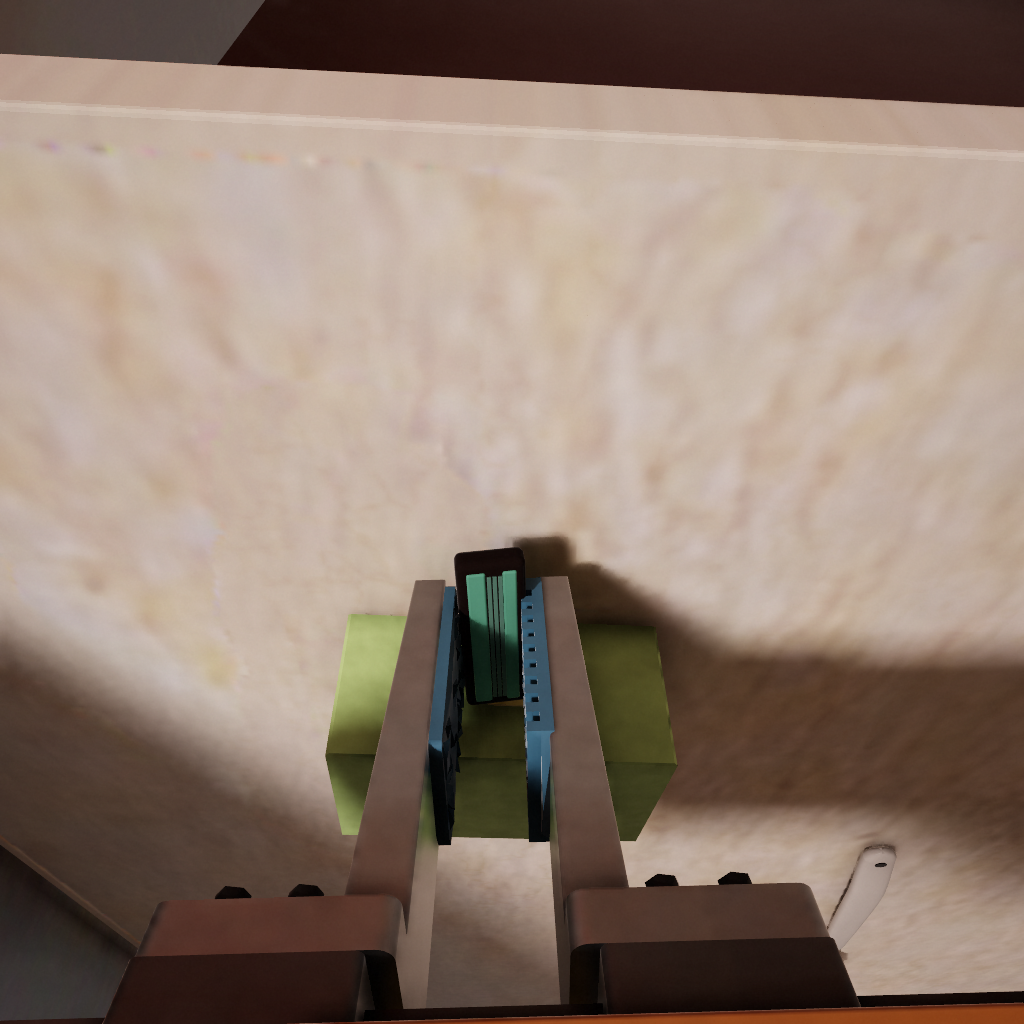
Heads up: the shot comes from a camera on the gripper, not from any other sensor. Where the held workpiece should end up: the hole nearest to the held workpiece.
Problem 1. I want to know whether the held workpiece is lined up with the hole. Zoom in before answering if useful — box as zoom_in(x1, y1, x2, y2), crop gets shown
zoom_in(400, 540, 650, 790)
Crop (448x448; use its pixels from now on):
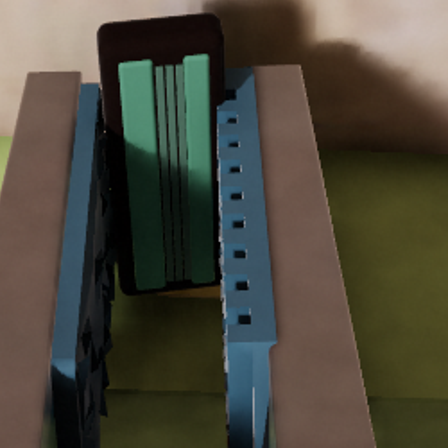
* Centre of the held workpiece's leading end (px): (172, 279)
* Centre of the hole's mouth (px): (202, 272)
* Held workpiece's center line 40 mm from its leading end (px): (159, 27)
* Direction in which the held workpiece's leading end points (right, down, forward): [0.02, 0.77, 0.64]
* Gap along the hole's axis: 3 mm
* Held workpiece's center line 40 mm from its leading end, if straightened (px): (201, 70)
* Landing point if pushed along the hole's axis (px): (171, 293)
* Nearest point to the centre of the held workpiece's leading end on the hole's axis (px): (205, 258)

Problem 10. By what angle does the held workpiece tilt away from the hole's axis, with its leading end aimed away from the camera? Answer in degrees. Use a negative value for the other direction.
-7

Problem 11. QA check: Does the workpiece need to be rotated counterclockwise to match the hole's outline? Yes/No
No

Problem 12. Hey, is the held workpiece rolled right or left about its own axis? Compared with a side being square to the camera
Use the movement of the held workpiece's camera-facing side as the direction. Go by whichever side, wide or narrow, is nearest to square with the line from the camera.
Right

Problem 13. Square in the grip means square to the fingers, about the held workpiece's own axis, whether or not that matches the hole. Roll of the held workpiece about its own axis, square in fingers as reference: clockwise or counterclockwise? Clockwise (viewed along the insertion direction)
Counterclockwise

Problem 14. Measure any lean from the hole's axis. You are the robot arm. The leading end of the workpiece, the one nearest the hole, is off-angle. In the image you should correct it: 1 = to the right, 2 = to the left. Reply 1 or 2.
2

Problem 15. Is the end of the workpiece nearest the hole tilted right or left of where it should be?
right

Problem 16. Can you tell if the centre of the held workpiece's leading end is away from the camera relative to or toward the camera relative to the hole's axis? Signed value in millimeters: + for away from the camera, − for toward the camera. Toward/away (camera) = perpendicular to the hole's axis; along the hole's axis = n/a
-3

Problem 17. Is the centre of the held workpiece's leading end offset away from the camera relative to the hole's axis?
No
